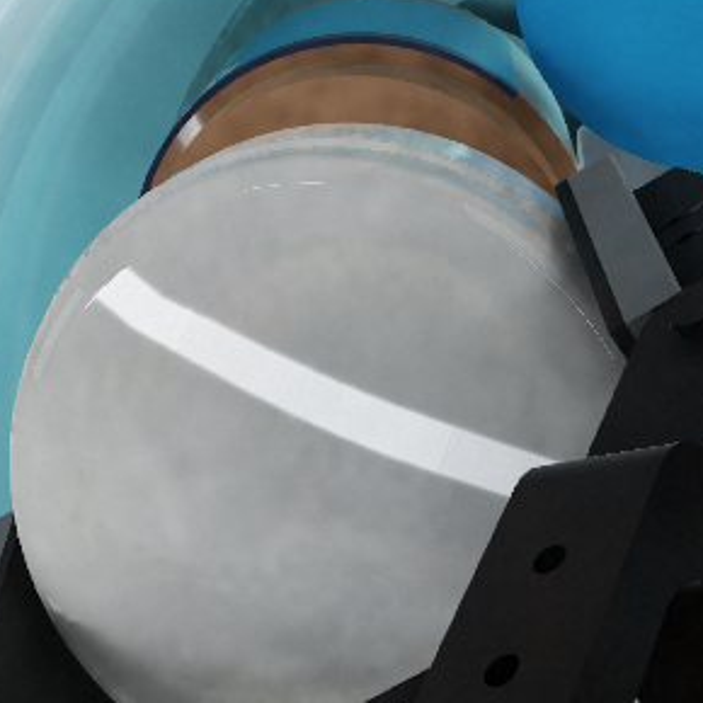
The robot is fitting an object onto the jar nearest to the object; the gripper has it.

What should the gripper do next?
Tilt the object's rear end 5° right and 6° away from the camera, pivoting on its leading end. Move the object 3 mm left and 3 mm towards the camera. Then slide it straight on.
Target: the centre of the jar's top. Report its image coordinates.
[356, 298]
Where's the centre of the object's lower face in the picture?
[353, 425]
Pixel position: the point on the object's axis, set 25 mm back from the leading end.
[320, 498]
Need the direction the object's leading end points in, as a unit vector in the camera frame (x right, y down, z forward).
[0.17, -0.14, 0.98]
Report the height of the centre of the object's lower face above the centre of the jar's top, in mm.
37 mm
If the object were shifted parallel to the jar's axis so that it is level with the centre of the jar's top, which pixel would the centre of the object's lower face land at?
[370, 318]
